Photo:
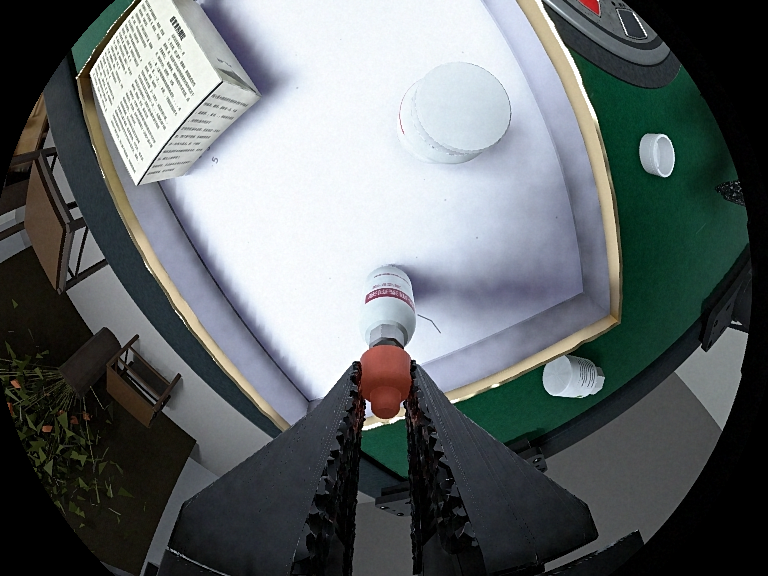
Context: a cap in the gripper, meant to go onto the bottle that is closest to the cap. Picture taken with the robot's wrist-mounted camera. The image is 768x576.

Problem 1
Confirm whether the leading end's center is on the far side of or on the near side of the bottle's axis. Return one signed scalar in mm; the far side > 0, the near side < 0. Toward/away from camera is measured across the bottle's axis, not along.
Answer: -2.0
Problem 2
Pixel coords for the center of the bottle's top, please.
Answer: (386, 351)
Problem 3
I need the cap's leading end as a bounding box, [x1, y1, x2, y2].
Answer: [359, 344, 412, 380]
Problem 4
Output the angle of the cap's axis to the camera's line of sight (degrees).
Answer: 47.6
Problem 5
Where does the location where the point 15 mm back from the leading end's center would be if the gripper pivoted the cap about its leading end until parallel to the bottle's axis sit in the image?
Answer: (385, 395)
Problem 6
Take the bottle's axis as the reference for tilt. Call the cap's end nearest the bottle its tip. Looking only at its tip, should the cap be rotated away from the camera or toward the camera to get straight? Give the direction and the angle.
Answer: Away from the camera, 5.7°
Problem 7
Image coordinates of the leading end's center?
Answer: (385, 363)
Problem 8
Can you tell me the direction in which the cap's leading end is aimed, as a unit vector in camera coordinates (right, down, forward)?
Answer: [0.01, -0.52, 0.85]
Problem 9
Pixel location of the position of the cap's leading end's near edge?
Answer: (385, 344)
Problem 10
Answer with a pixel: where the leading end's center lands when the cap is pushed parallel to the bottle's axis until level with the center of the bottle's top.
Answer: (385, 347)
